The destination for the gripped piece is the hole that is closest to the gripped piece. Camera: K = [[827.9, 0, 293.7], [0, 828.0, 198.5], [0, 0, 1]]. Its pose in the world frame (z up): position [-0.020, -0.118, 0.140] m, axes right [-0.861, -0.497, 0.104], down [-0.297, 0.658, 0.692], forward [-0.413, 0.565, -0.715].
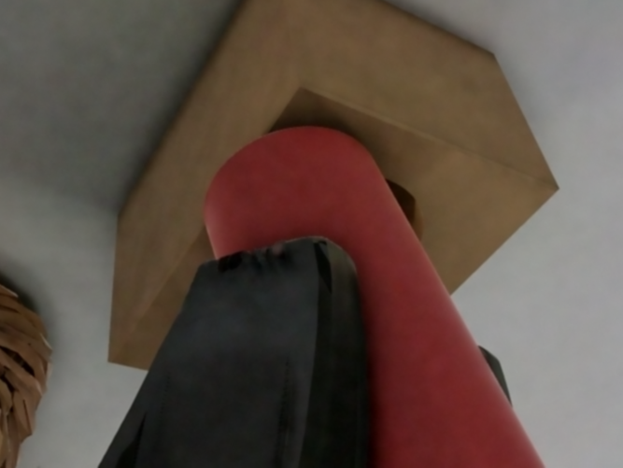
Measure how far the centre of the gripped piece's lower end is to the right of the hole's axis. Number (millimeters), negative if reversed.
-6.6
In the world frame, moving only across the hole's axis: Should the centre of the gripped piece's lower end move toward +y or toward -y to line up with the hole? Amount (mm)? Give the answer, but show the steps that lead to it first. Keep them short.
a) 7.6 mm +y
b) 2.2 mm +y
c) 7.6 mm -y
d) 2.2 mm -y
Move to the right ≈ 6.6 mm, along [-0.79, -0.62, 0.00]
Move away from the viewer ≈ 14.8 mm, along [-0.62, 0.79, 0.00]
y: 6.6 × -0.62 + 14.8 × 0.79 = 7.6 mm
Final answer: a
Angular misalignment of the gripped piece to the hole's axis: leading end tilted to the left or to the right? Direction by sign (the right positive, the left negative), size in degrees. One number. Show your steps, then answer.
Leading end at (292, 198)
30 mm back along its center line: (350, 345)
If it were straight, that would be at (315, 355)
The difference has a component of 36.2 px to the right
At about 7.54 px/mm, that's 36.2 / 7.54 = 4.8 mm
Its tail end leans asin(4.8 / 30) = 9° that way, so its leading end points to the left
Final answer: -9
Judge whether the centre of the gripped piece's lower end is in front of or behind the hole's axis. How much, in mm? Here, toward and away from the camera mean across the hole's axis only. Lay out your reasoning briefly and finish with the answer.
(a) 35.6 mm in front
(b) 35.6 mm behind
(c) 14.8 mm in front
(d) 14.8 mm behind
Leading end at (292, 198), hole at (339, 235)
Gap along the axis ≈ 4.0 mm
Pushed straight in, it lands at (289, 181)
Its miss has a component of 61.7 px toward the viewer
Scale that way ≈ 4.18 px/mm
Offset = 61.7 / 4.18 = 14.8 mm
Final answer: c
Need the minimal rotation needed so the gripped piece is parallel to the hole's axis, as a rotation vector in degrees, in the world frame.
[-6, 7, 0]
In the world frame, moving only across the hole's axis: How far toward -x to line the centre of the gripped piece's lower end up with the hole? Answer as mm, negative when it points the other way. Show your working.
Move to the right ≈ 6.6 mm, along [-0.79, -0.62, 0.00]
Move away from the viewer ≈ 14.8 mm, along [-0.62, 0.79, 0.00]
x: 6.6 × -0.79 + 14.8 × -0.62 = -14.4 mm
Final answer: +14.4
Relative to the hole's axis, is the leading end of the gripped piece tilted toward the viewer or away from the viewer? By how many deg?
away, 1°
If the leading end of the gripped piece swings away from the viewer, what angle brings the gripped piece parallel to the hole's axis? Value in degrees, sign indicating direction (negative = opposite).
-1
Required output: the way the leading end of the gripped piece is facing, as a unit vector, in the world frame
[0.12, 0.11, -0.99]
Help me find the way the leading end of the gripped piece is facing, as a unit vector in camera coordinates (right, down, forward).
[-0.26, -0.65, 0.72]
